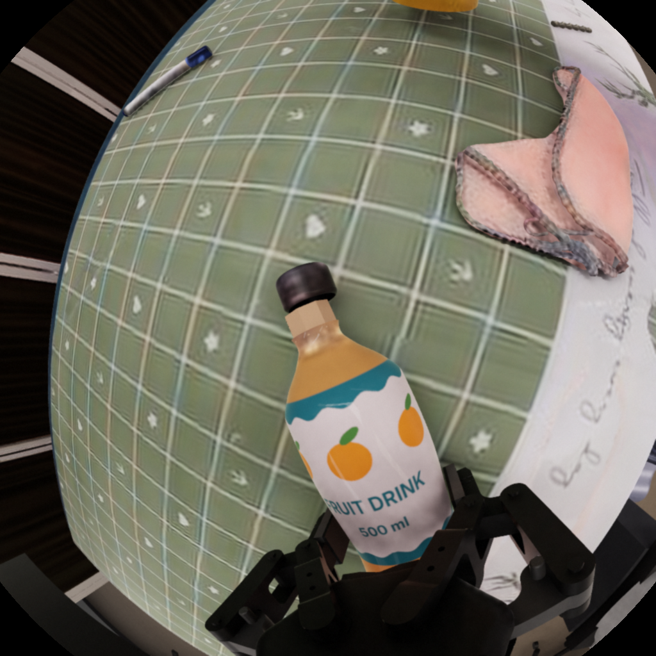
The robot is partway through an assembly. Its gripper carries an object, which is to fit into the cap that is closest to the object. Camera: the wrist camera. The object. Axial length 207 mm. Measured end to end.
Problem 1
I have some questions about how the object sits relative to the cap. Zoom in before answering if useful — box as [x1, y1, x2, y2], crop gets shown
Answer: [230, 270, 410, 450]
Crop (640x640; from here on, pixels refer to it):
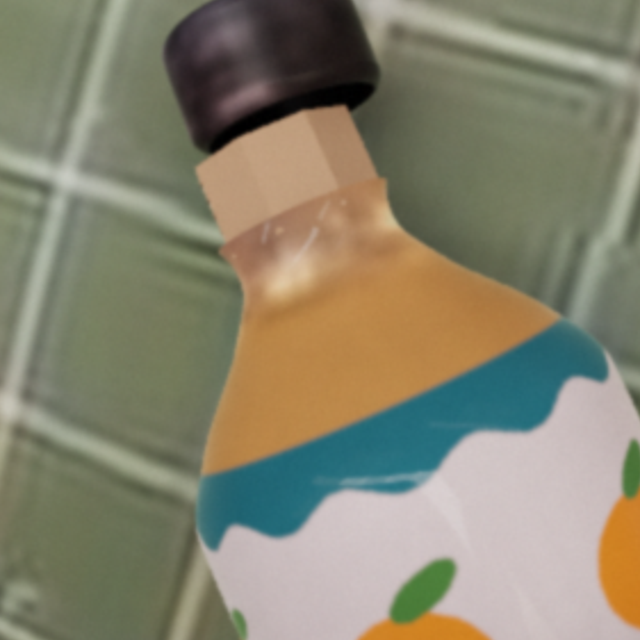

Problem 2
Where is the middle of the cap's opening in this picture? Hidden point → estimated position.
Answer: (292, 119)

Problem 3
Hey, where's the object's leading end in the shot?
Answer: (270, 143)

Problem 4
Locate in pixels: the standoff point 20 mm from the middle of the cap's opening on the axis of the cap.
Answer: (340, 246)

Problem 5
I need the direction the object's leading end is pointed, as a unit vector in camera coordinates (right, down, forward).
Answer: [-0.40, -0.91, 0.12]

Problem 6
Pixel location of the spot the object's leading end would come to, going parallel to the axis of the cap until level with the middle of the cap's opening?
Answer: (264, 126)

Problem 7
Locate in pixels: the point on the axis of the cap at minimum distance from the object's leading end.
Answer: (298, 135)

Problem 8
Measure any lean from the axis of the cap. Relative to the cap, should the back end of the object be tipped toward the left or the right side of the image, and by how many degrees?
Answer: Toward the left side, 3 degrees

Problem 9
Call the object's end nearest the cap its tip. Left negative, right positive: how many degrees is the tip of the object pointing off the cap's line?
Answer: -3°

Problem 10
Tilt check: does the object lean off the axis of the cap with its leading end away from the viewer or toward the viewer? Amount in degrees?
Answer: 1° away

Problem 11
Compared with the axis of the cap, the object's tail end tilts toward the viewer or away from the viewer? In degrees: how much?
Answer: 1° toward

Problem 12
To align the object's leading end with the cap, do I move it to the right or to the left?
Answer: Right
